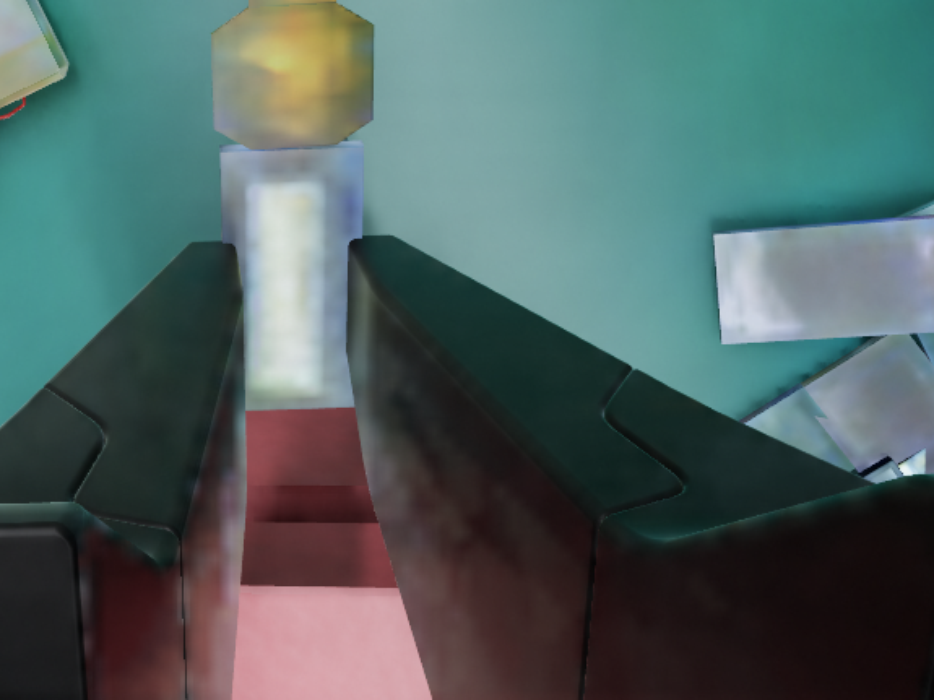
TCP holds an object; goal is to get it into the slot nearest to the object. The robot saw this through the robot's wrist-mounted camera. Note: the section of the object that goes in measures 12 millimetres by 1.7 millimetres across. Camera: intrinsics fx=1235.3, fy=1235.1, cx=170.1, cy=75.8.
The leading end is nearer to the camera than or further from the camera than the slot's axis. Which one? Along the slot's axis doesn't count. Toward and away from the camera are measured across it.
nearer

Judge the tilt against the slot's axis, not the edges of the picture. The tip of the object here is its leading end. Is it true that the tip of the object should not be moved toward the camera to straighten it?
No

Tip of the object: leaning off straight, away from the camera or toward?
Away

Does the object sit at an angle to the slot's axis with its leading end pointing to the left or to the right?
left

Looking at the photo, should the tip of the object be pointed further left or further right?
It should be pointed further right.

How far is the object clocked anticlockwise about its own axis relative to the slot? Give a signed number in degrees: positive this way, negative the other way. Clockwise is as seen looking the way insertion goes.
7

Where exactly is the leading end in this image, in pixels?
(291, 404)

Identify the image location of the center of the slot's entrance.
(295, 503)

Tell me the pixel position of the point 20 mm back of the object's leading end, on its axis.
(290, 205)

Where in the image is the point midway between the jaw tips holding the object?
(283, 297)

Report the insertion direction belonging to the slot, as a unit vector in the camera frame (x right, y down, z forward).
[0.06, 0.98, 0.18]

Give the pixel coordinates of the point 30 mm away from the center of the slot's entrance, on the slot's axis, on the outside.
(282, 222)

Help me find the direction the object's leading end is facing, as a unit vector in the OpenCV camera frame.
[0.04, 0.94, 0.35]

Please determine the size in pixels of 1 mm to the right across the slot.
9.8

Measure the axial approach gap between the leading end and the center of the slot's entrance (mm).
16.6

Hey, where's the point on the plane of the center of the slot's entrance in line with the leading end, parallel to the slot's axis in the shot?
(298, 572)

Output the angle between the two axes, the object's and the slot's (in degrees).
10
